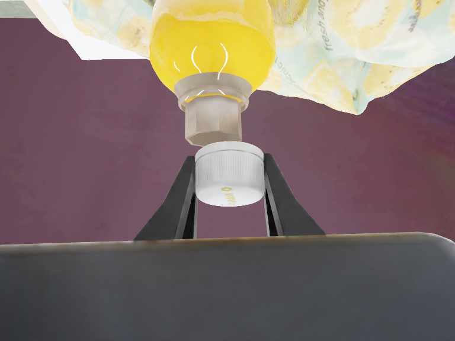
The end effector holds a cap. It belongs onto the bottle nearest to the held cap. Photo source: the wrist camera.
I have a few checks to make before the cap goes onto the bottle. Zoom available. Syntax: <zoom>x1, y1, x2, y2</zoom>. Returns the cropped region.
<zoom>160, 110, 290, 240</zoom>
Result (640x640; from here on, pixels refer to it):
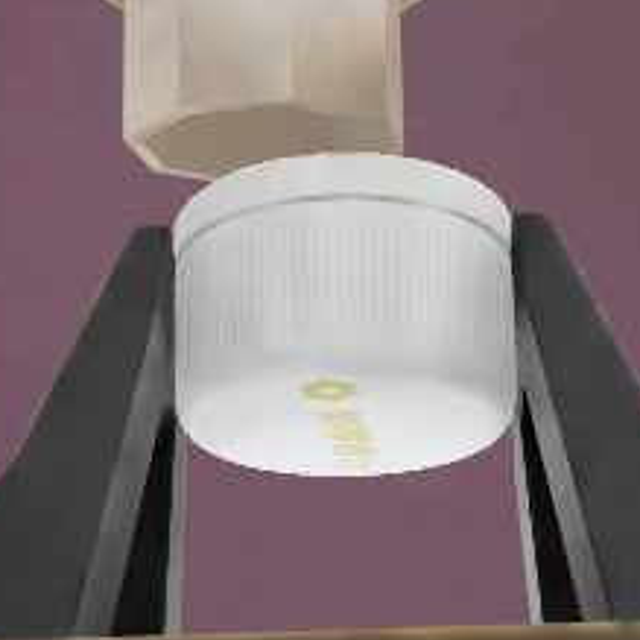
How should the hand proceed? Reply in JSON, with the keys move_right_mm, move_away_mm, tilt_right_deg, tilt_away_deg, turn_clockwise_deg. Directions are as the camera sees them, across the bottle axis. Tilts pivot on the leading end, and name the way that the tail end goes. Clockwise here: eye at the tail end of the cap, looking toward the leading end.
{"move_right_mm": -7.0, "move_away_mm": -3.3, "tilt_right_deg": 1, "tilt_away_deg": 11, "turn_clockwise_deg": 0}
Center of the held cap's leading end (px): (343, 231)
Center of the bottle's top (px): (266, 146)
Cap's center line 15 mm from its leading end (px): (345, 383)
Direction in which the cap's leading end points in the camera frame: [-0.01, -0.92, 0.40]
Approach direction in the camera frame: [-0.02, -0.98, 0.22]
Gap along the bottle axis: 7.3 mm
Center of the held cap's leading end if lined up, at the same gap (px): (266, 223)
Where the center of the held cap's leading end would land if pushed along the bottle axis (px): (342, 156)
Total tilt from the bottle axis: 10.9 degrees
